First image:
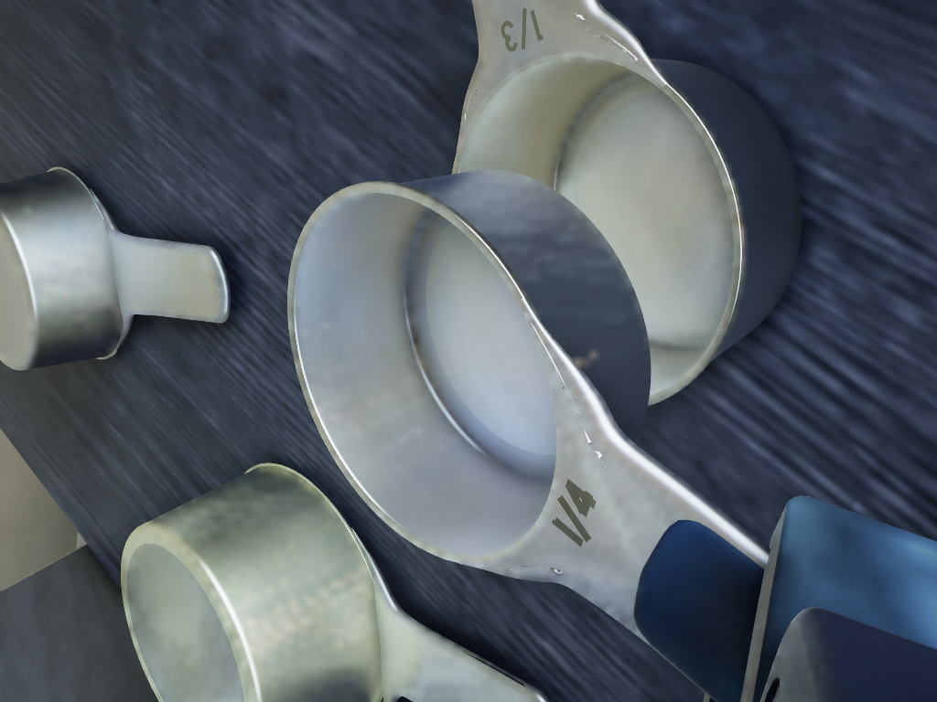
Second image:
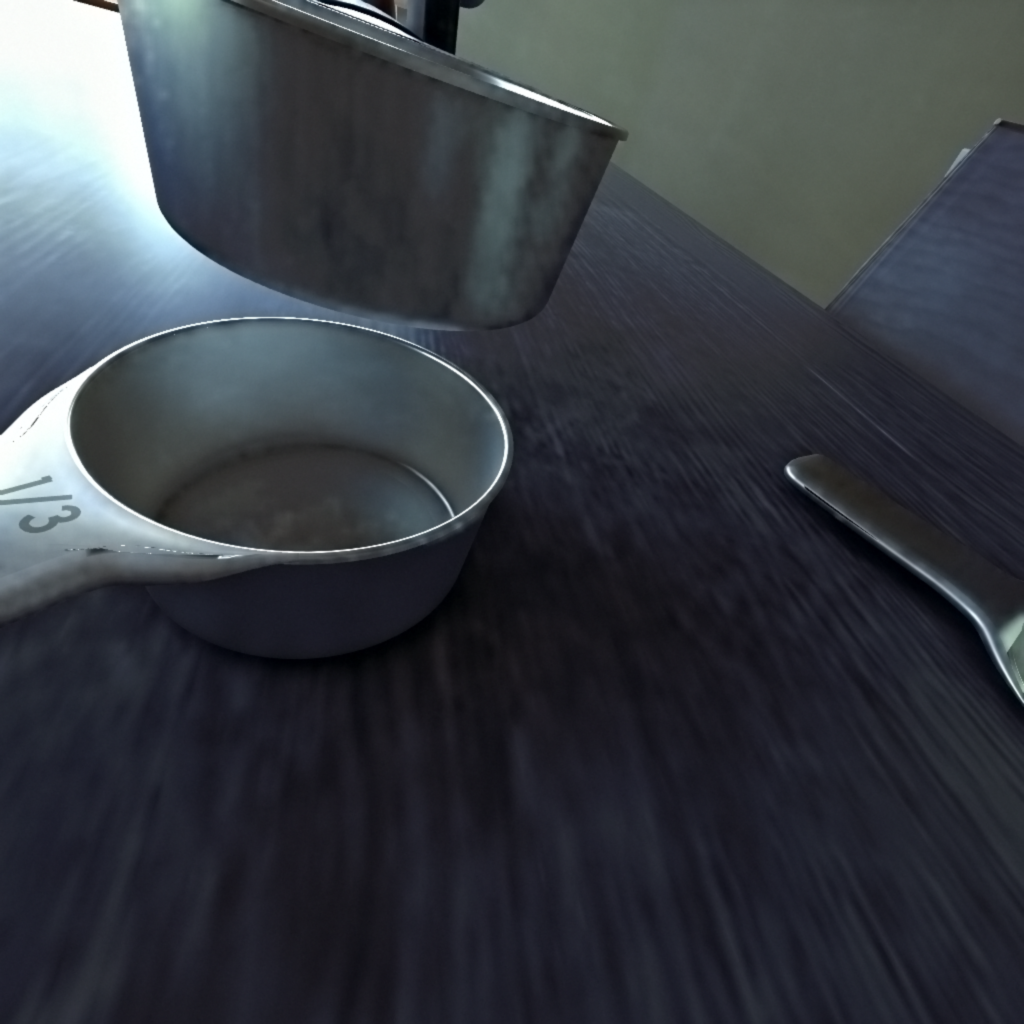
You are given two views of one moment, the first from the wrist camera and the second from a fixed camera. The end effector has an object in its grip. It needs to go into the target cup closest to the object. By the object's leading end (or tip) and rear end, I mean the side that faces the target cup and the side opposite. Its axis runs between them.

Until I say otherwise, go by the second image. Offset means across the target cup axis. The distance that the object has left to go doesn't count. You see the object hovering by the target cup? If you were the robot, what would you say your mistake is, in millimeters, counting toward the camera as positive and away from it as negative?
-9 mm
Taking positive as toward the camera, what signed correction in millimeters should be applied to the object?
+9 mm
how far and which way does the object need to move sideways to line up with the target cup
8 mm left
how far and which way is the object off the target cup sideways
8 mm right
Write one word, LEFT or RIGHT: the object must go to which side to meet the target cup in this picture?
LEFT
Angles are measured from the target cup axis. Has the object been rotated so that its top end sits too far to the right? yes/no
yes
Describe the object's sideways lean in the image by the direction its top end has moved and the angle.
Right, 4°
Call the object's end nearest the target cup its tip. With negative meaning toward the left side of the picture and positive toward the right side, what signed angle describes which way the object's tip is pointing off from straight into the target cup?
-4°
